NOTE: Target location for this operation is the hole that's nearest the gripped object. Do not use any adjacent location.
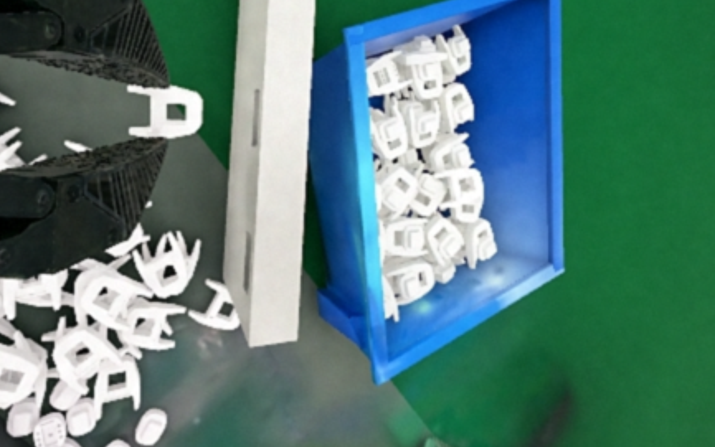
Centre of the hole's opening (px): [255, 118]
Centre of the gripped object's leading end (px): [201, 113]
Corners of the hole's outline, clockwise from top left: [254, 89], [260, 89], [256, 148], [251, 146]
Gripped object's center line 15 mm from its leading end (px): [165, 111]
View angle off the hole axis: 78.2°
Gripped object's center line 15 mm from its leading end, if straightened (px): [164, 111]
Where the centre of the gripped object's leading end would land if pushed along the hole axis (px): [260, 115]
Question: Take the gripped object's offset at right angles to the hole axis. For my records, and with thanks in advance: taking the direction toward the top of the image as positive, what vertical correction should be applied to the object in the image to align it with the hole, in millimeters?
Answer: -2 mm
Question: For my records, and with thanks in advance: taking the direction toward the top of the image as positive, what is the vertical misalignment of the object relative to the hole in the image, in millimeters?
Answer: +2 mm
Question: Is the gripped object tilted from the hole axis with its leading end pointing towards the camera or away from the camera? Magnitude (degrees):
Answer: 13.2° towards
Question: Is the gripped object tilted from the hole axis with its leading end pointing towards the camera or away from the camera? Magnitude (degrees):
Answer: 13.2° towards
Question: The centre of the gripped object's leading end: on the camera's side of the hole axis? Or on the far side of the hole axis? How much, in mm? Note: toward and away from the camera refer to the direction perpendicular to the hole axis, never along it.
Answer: Hard to tell from this view: probably between 15 mm to the camera's side and 1 mm to the far side. I'd look again from closer, or from another side.
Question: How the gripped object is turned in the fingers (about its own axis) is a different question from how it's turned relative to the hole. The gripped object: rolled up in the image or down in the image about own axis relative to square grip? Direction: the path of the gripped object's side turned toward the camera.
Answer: Down
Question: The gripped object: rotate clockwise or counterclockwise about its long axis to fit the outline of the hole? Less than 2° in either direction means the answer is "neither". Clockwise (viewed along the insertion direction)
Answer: Counterclockwise
